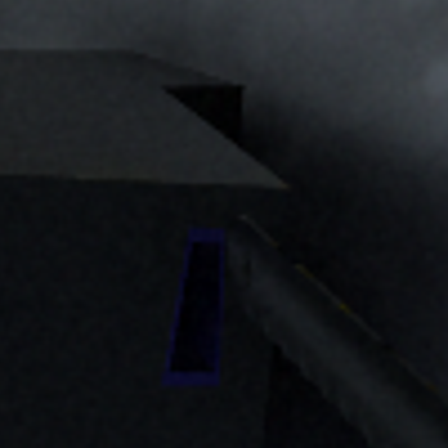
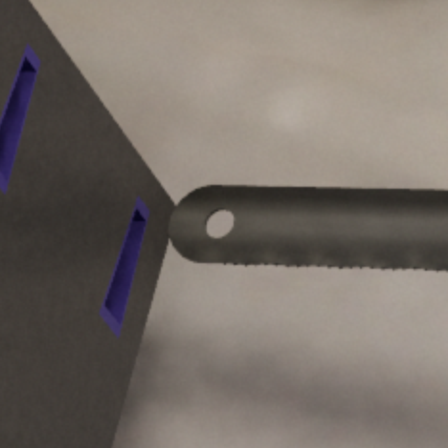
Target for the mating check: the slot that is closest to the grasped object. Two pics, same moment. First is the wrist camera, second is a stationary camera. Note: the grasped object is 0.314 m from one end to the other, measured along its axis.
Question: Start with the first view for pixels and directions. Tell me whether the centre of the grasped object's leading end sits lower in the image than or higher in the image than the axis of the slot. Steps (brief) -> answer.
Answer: Leading end at x=232, y=251, slot at x=203, y=308
Gap along the axis ≈ 3.3 mm
Pushed straight in, it lands at x=223, y=243
Its miss has a component of 61.2 px toward the top of the picture
Scale that way ≈ 8.95 px/mm
Offset = 61.2 / 8.95 = 6.8 mm
So: Higher
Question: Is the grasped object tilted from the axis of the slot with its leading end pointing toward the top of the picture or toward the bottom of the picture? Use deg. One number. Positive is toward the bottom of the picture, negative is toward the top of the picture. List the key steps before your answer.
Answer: Leading end at x=232, y=251
50 mm back along its center line: x=387, y=403
If it were straight, that would be at x=390, y=397
The difference has a component of 5.5 px toward the bottom of the picture
At about 10.91 px/mm, that's 5.5 / 10.91 = 0.5 mm
Its back end leans asin(0.5 / 50) = 1° that way, so its leading end points toward the top of the picture
So: -1
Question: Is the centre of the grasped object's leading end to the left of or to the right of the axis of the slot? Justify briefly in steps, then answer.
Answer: Leading end at x=232, y=251, slot at x=203, y=308
Gap along the axis ≈ 3.3 mm
Pushed straight in, it lands at x=223, y=243
Its miss has a component of 24.6 px to the right
Scale that way ≈ 9.35 px/mm
Offset = 24.6 / 9.35 = 2.6 mm
So: Right
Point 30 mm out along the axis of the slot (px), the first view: x=285, y=394
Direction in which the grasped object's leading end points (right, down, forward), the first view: [-0.46, -0.25, 0.85]
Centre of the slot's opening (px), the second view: x=128, y=266
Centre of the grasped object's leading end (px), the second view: x=170, y=222
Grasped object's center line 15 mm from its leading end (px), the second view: x=280, y=225
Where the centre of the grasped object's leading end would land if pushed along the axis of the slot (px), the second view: x=146, y=222
